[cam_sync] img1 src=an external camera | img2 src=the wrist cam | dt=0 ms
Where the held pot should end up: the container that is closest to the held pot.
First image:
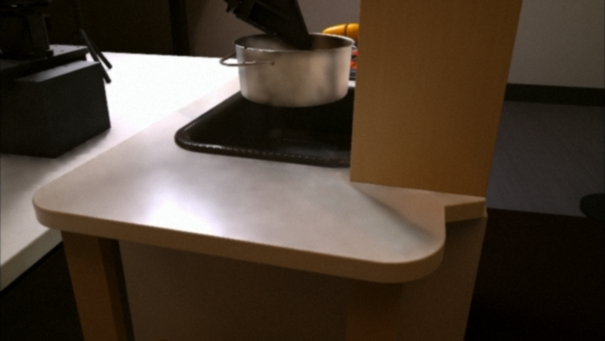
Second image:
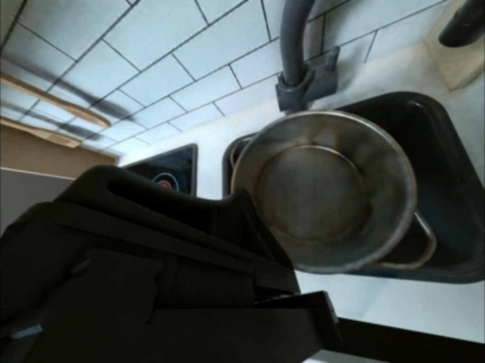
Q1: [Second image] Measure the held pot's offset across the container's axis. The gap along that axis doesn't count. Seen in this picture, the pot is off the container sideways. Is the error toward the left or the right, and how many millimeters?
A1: Toward the left, 9 mm
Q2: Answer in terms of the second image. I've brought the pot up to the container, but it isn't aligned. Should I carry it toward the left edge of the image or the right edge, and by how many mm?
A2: The right edge, 9 mm
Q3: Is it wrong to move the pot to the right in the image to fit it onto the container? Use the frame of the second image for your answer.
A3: No
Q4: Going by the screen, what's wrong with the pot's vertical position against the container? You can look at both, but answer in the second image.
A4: It's low
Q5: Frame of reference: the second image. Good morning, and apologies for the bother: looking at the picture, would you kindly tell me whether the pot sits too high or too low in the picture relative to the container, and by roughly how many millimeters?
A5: Too low, by 10 mm
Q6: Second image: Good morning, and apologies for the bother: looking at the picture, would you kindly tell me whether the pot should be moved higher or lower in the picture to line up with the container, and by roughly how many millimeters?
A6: Higher, by 10 mm
